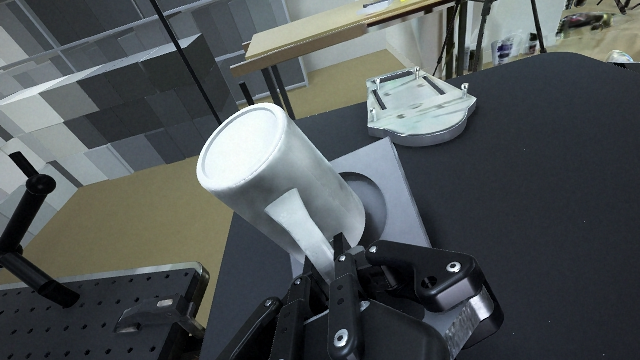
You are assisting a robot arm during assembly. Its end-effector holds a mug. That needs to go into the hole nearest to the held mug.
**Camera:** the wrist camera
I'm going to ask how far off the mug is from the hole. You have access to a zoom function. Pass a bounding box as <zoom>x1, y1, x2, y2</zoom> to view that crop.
<zoom>170, 90, 440, 360</zoom>
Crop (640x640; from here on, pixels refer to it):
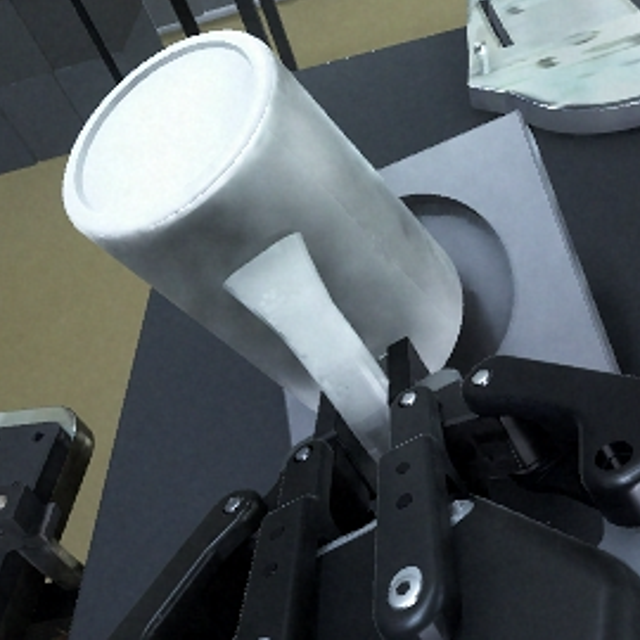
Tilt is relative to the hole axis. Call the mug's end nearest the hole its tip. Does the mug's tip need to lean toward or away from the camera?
It needs to lean away from the camera.
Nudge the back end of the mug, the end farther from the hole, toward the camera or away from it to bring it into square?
Toward the camera
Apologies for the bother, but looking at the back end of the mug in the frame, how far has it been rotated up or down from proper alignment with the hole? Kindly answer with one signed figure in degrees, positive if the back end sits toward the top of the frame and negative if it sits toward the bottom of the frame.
+12°
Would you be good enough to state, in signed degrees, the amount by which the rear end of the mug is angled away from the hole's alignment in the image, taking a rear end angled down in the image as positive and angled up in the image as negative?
-12°
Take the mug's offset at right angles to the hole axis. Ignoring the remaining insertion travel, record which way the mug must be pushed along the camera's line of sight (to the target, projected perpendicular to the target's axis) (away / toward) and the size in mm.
Toward, 8.8 mm
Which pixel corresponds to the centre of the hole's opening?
(409, 292)
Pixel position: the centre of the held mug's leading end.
(365, 316)
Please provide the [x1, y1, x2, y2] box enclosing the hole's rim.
[318, 194, 513, 402]
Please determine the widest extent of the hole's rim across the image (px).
211 px
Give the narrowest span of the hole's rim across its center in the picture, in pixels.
192 px
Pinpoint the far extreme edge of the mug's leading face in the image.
(294, 283)
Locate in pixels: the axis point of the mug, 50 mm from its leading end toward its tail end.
(304, 258)
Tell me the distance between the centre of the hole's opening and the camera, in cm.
27.1 cm
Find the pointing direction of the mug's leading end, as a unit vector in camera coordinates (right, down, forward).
[0.44, 0.52, 0.73]
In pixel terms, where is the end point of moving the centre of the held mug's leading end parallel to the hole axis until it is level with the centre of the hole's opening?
(376, 320)
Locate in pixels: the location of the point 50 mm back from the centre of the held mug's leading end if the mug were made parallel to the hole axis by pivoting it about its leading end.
(299, 289)
